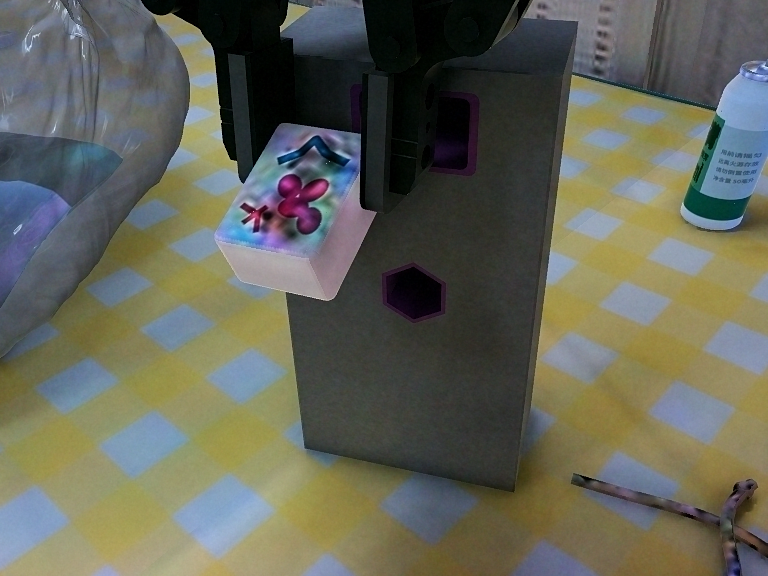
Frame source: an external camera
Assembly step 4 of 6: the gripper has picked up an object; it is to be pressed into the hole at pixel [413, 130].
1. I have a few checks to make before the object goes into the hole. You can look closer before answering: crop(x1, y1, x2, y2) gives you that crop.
crop(180, 0, 580, 400)
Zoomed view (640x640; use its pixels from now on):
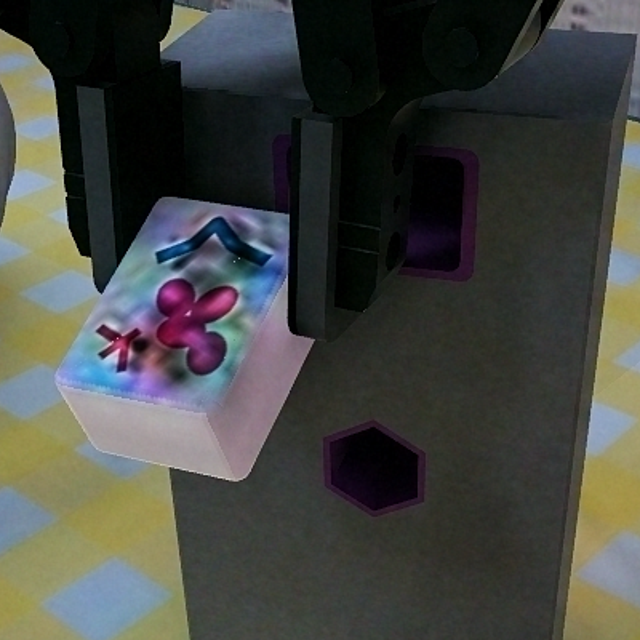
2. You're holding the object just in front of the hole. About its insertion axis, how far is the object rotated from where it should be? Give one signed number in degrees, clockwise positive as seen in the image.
-3.0°
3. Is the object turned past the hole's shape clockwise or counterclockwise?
counterclockwise
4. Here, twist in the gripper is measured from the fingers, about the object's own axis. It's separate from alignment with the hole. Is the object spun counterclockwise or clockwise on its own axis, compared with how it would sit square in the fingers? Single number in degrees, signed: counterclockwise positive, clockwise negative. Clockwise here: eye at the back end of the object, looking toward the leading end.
+2.8
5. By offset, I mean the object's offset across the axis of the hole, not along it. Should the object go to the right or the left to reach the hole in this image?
The right
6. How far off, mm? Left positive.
19.9 mm
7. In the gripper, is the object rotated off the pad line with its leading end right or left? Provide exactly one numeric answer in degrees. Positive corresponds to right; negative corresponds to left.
+0.5
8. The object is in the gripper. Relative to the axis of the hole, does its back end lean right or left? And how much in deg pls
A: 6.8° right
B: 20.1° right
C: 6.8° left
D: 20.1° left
C
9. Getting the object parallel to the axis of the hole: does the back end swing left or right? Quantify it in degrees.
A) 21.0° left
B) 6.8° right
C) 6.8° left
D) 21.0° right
B
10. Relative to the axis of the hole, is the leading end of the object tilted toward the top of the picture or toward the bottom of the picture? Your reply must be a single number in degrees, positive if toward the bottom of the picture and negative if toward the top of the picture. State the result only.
-21.9
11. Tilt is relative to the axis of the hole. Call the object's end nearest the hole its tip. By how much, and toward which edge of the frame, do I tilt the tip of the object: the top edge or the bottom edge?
21.9° toward the bottom edge
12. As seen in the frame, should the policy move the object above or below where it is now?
Above
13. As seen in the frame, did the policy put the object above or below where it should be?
Below
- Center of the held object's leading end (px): (250, 243)
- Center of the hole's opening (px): (373, 208)
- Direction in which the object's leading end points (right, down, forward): [0.37, -0.80, 0.47]
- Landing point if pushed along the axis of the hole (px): (267, 221)
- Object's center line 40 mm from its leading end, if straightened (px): (163, 356)
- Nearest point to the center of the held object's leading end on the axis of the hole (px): (359, 230)
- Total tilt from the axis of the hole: 23.0°
